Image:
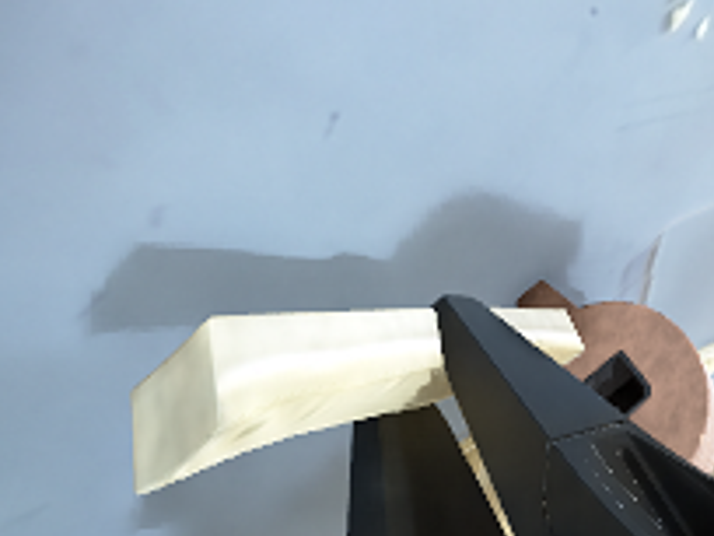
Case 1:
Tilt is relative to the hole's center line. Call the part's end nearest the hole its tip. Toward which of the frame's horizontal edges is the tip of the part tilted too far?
Toward the top edge

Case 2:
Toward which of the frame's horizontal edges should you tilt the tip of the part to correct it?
Toward the bottom edge

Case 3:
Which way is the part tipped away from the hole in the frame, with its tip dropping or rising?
rising

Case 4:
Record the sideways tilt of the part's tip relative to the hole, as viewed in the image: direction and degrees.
Right, 8°

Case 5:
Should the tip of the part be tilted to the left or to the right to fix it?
The tip should be tilted to the left.

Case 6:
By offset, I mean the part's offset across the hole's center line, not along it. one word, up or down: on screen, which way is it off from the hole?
up

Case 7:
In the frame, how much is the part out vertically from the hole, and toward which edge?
6 mm, toward the top edge

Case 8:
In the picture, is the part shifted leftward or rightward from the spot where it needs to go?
It's shifted leftward.

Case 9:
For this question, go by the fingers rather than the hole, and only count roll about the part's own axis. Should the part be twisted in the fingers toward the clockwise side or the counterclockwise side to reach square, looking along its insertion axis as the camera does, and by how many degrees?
the counterclockwise side, 7 degrees

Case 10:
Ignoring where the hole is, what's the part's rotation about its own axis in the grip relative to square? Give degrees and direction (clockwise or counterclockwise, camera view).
7° clockwise

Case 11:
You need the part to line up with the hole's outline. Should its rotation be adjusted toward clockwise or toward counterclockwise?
It should be adjusted toward counterclockwise.

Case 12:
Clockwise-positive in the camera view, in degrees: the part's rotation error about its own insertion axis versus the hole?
11°
